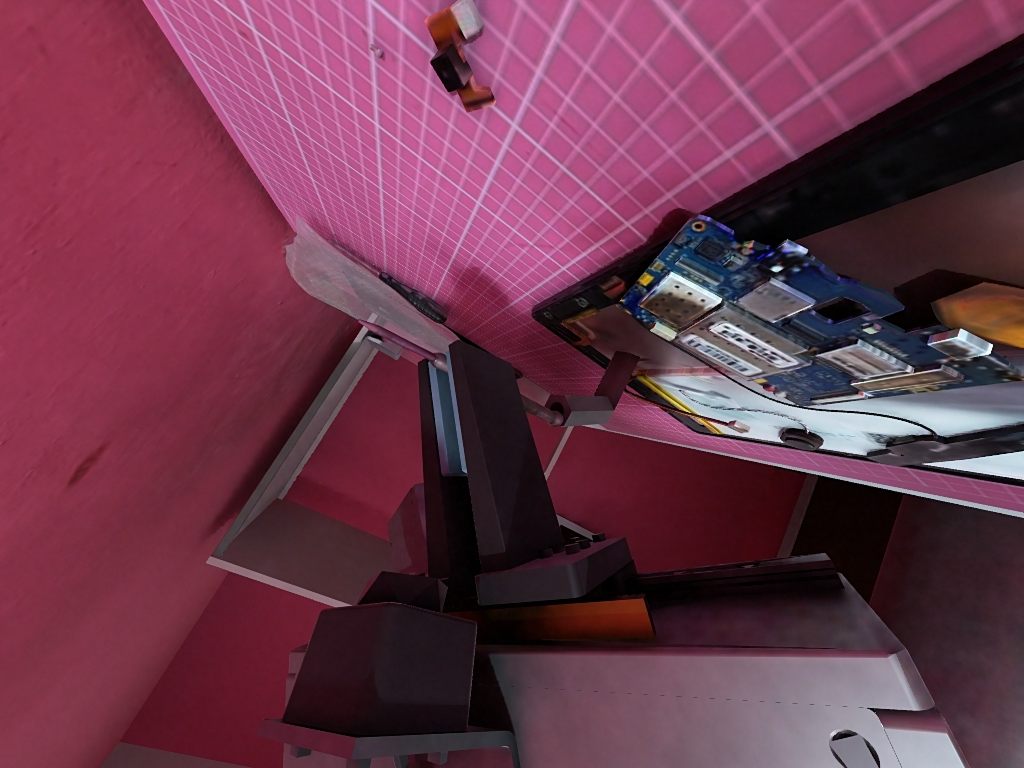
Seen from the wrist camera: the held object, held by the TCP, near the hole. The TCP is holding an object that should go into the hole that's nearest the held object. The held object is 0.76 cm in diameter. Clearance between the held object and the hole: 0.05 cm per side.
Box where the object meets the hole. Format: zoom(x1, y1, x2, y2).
zoom(520, 390, 620, 490)
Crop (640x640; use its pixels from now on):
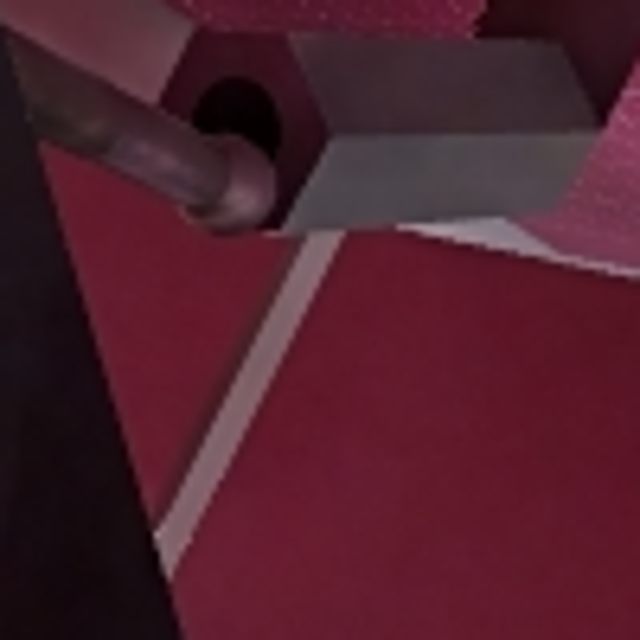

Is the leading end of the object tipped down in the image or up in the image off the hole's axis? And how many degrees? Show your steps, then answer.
Leading end at (237, 191)
20 mm back along its center line: (104, 124)
If it were straight, that would be at (72, 200)
The difference has a component of 74.1 px up in the image
At about 14.15 px/mm, that's 74.1 / 14.15 = 5.2 mm
Its tail end leans asin(5.2 / 20) = 15° that way, so its leading end points down in the image
So: down, 15°

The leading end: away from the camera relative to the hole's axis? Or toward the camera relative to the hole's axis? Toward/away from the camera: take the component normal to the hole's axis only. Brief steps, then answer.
Leading end at (237, 191), hole at (235, 130)
Gap along the axis ≈ 2.8 mm
Pushed straight in, it lands at (257, 190)
Its miss has a component of 19.0 px toward the camera
Scale that way ≈ 10.41 px/mm
Offset = 19.0 / 10.41 = 1.8 mm
So: toward

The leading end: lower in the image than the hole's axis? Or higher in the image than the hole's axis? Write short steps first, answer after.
Leading end at (237, 191), hole at (235, 130)
Gap along the axis ≈ 2.8 mm
Pushed straight in, it lands at (257, 190)
Its miss has a component of 60.8 px down in the image
Scale that way ≈ 12.71 px/mm
Offset = 60.8 / 12.71 = 4.8 mm
So: lower

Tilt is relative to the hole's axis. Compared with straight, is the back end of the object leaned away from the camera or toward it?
Toward the camera

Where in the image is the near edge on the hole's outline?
(280, 127)

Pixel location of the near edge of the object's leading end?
(281, 191)

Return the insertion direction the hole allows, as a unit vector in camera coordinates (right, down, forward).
[0.68, 0.04, 0.73]

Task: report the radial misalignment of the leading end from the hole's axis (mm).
5.1 mm

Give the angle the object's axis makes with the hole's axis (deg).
17°
